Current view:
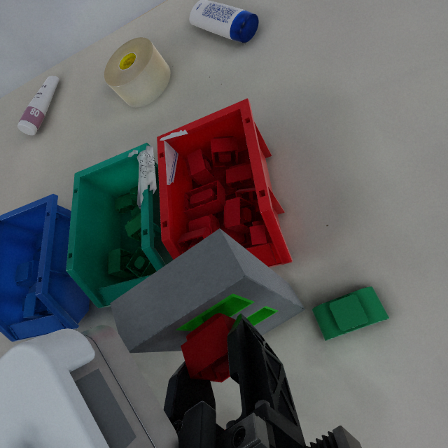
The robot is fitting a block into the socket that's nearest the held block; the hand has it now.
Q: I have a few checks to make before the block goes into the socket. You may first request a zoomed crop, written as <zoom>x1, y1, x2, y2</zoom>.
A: <zoom>90, 230, 280, 420</zoom>
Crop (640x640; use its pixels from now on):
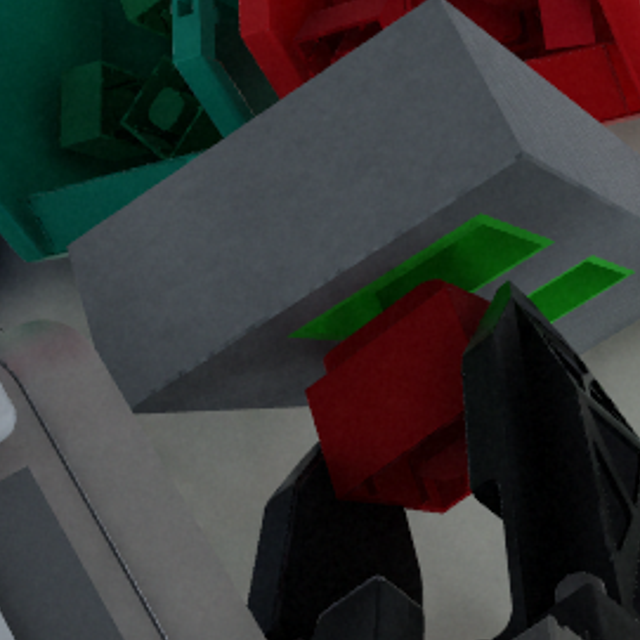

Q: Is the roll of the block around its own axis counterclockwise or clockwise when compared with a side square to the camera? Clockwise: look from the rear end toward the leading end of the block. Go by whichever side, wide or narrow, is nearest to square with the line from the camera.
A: Counterclockwise

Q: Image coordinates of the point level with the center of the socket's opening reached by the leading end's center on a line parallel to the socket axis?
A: (400, 299)

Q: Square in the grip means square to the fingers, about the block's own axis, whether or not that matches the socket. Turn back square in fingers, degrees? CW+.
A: -3°

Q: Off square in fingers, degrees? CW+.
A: +3°

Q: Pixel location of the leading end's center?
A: (415, 333)

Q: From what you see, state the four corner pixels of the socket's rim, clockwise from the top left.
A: (301, 331), (474, 221), (543, 245), (394, 338)

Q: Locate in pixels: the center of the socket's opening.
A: (430, 285)

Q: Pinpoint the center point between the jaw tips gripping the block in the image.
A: (444, 366)

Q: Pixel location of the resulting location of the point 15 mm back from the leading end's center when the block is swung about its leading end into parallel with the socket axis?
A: (450, 414)

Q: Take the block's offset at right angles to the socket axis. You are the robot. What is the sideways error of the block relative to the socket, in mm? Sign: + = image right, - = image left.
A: -6.1 mm

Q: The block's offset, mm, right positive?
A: -6.1 mm

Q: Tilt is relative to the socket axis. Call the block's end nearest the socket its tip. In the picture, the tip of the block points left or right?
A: right

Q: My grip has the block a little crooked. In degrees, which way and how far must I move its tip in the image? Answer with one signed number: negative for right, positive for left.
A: 2°

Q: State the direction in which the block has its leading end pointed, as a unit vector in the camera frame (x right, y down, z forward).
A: [-0.37, -0.65, 0.67]

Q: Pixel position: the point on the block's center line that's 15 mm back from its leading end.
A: (445, 410)

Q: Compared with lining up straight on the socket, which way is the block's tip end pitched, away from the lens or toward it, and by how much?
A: Away from the lens, 12°
